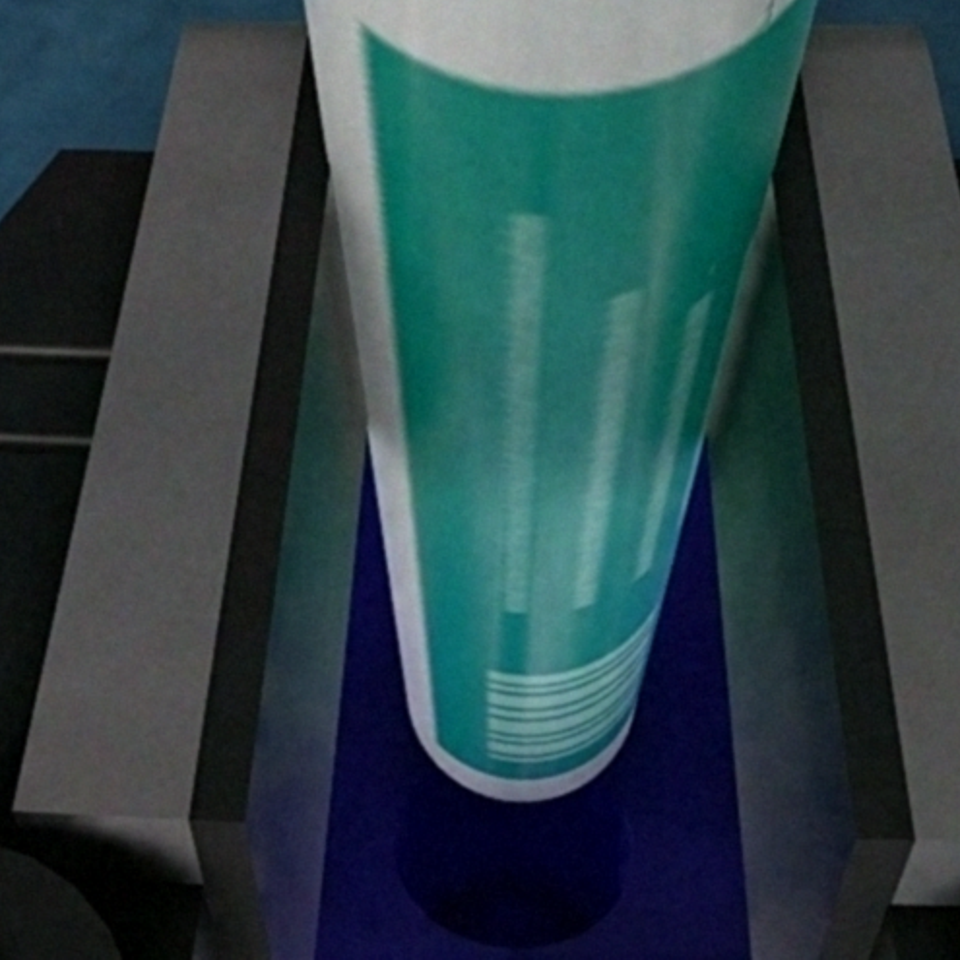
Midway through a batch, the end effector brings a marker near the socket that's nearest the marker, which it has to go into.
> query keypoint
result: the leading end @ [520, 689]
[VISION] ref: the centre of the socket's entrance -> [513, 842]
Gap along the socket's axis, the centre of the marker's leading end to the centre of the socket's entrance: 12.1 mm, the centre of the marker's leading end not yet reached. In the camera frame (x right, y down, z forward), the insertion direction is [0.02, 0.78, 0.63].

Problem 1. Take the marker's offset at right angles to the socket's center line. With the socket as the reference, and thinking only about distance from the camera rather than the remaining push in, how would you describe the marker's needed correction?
Closer to the camera
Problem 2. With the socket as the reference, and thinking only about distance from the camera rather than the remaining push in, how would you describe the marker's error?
Further from the camera than the target
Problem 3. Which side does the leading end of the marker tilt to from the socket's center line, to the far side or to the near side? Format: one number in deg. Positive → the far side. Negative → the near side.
26
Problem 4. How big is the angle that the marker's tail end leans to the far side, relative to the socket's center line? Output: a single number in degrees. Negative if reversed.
-26
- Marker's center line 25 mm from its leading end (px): [526, 584]
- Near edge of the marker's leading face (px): [517, 803]
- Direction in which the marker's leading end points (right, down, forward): [0.05, 0.43, 0.90]
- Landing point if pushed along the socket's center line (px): [517, 790]
